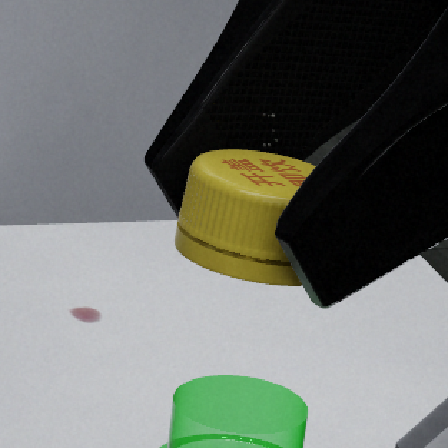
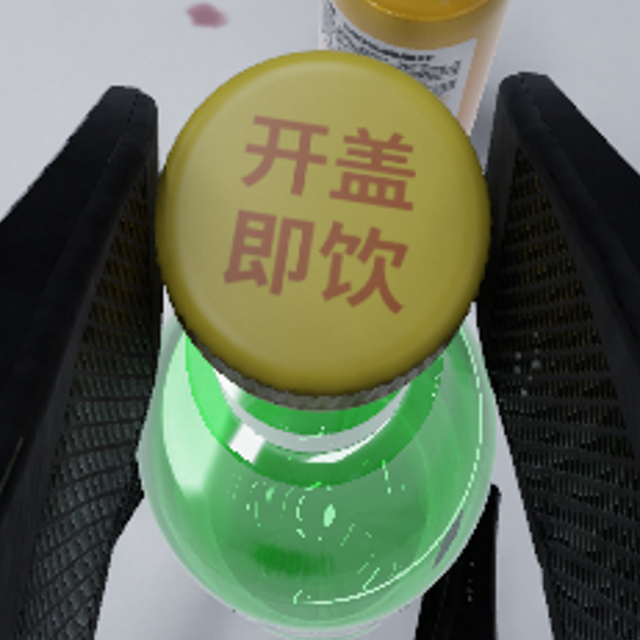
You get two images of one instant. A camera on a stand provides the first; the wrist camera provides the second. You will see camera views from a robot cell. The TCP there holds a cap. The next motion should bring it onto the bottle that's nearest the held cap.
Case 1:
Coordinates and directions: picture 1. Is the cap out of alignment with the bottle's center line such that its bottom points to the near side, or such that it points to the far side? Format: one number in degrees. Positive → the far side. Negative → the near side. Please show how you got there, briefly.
If it were straight, the cap would be seen about 68° from end-on
It's seen about 73° from end-on
Its back end leans 73 - 68 = 5° to the far side, so its bottom points to the near side
Answer: -5
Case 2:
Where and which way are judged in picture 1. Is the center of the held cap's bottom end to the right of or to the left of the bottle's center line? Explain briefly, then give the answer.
Bottom at (254, 257), bottle at (240, 403)
Gap along the axis ≈ 30.2 mm
Pushed straight on, it lands at (236, 402)
Its miss has a component of 3.9 px left
Scale that way ≈ 5.23 px/mm
Offset = 3.9 / 5.23 = 0.7 mm
Answer: left
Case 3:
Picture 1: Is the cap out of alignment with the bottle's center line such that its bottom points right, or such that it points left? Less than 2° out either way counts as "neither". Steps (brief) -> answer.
Bottom at (254, 257)
10 mm back along its center line: (264, 207)
If it were straight, that would be at (260, 207)
The difference has a component of 4.0 px right
At about 5.36 px/mm, that's 4.0 / 5.36 = 0.7 mm
Its back end leans asin(0.7 / 10) = 4° that way, so its bottom points left
Answer: left
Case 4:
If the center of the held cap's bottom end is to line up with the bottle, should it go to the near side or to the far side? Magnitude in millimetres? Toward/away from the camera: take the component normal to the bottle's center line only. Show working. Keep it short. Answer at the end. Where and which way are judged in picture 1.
Picture 1: bottom at (254, 257), bottle at (240, 403)
Picture 2: bottom at (320, 241), bottle at (313, 315)
Let g be the gap along the axis, d the offset away from picture 1's camera, and s the offset to the right in picture 1
s ≈ -0.7 mm
In picture 1 it looks 27.6 mm out along the axis: 0.91 g + 0.41 d = 27.6
In picture 2 it looks 0.7 mm across the axis (right is positive): 0.76 d - 0.65 s = 0.7
Solving: g = 30.2 mm, d = 0.3 mm
Answer: 0.3 mm to the near side
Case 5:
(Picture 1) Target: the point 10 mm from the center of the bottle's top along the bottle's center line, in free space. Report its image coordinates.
(246, 356)
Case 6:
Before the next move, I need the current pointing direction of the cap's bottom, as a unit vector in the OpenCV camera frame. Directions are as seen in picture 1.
[-0.18, 0.93, 0.32]
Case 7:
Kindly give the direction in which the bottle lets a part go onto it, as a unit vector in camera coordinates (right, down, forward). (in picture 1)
[-0.11, 0.91, 0.39]
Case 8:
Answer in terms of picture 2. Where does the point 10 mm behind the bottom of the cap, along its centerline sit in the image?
(322, 223)
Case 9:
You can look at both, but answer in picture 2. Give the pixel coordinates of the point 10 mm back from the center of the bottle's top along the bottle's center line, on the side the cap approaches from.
(313, 294)
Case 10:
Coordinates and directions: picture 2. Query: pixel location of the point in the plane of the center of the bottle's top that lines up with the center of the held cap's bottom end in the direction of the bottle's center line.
(318, 311)
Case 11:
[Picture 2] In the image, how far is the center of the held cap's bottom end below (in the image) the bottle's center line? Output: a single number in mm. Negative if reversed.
-0.4
